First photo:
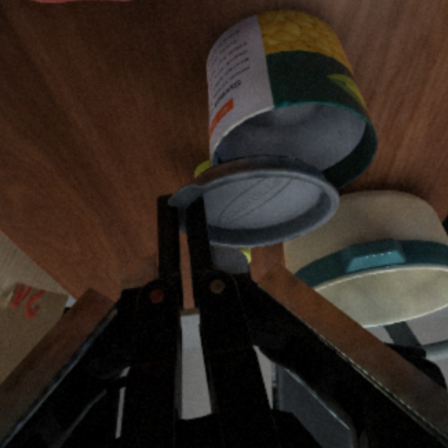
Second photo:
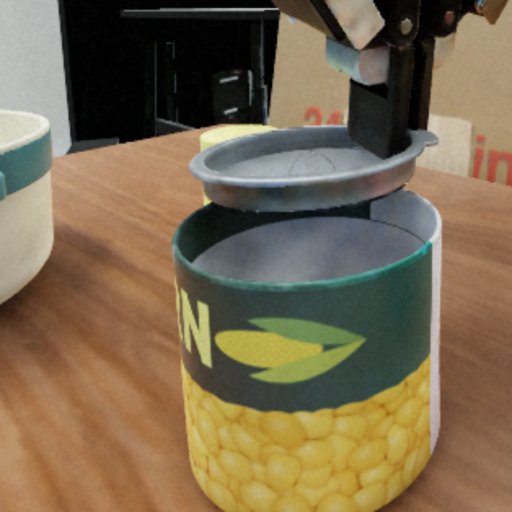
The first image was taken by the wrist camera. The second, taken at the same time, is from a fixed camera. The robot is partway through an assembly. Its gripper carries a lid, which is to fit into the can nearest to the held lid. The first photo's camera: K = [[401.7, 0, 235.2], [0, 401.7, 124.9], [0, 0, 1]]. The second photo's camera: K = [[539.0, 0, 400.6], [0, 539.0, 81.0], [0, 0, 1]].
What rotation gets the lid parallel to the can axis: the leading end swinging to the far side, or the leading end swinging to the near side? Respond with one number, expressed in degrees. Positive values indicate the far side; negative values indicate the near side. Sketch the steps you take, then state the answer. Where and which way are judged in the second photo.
If it were straight, the lid would be seen about 72° from end-on
It's seen about 73° from end-on
Its back end leans 73 - 72 = 1° to the far side, so its leading end points to the near side
Answer: 1

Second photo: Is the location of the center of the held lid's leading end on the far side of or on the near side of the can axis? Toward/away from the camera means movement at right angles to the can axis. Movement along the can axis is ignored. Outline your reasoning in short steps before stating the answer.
The second photo: leading end at x=312, y=177, can at x=312, y=220
The first photo: leading end at x=254, y=195, can at x=294, y=159
Let g be the gap along the axis, d the offset away from the second photo's camera, and s the offset to the right in the second photo
s ≈ 0.4 mm
In the second photo it looks 12.1 mm out along the axis: 0.93 g + 0.38 d = 12.1
In the first photo it looks -19.1 mm across the axis (right is positive): -0.77 d - 0.64 s = -19.1
Solving: g = 3.0 mm, d = 24.5 mm
Answer: far side

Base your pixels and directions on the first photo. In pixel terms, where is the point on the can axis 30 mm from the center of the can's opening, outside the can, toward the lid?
x=309, y=230

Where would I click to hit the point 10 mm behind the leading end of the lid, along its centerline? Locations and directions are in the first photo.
x=257, y=217

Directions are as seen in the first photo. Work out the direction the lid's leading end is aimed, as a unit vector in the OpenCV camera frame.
[-0.08, -0.76, 0.64]

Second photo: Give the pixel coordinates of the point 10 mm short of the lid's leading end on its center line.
x=310, y=144

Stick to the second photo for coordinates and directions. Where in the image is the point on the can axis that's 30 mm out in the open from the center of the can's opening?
x=308, y=102

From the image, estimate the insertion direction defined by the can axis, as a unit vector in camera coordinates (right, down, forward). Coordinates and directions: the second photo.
[0.00, 0.99, 0.14]

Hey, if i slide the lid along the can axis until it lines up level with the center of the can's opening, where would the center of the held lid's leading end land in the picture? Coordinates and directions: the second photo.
x=312, y=188

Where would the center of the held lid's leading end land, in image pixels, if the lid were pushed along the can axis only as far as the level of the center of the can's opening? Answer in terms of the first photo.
x=253, y=188

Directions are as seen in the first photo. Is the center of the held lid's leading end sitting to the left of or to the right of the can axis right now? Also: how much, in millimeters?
left, 18.0 mm

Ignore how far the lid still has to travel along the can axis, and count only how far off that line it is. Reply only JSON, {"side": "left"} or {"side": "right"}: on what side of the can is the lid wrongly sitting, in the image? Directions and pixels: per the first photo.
{"side": "left"}
